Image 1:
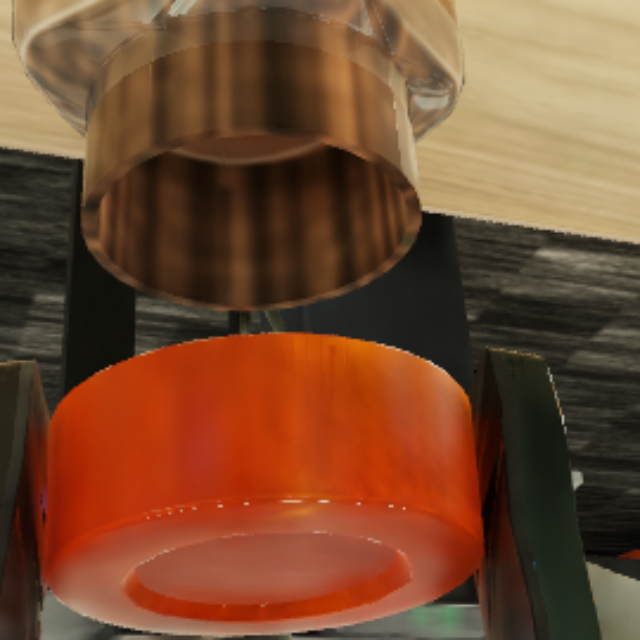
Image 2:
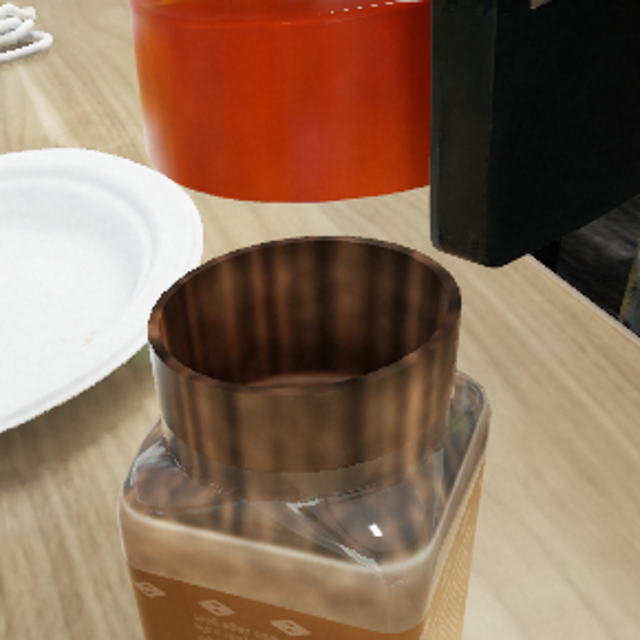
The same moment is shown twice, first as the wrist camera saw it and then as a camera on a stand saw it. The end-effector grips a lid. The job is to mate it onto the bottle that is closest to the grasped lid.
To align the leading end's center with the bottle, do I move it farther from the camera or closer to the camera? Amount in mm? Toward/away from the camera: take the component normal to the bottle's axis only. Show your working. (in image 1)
Image 1: leading end at [263, 430], bottle at [254, 229]
Image 2: leading end at [347, 113], bottle at [296, 306]
Let g be the gap along the axis, d the offset away from image 1's camera, and s the offset to the right in image 1
s ≈ 0.3 mm
In image 1 it looks 21.4 mm out along the axis: 0.84 g + 0.54 d = 21.4
In image 2 it looks 6.0 mm across the axis (right is positive): 0.8 d - 0.6 s = 6.0
Solving: g = 20.5 mm, d = 7.7 mm
=> Closer, 7.7 mm
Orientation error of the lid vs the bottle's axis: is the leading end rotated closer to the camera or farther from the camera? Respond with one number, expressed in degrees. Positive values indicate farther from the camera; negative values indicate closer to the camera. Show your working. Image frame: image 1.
If it were straight, the lid would be seen about 67° from end-on
It's seen about 66° from end-on
Its tail end leans 67 - 66 = 1° closer to the camera, so its leading end points farther from the camera
=> +1
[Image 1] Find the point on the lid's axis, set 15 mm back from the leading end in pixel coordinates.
[268, 568]
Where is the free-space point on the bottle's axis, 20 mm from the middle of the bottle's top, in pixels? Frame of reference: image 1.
[259, 395]
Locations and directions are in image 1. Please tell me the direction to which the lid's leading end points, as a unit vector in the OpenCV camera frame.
[-0.08, -0.84, 0.53]
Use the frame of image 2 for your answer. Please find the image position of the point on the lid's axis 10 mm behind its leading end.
[347, 12]
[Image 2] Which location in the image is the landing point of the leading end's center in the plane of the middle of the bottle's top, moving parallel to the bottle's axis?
[346, 281]
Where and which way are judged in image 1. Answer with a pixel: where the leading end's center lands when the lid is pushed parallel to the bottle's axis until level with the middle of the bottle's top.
[258, 265]
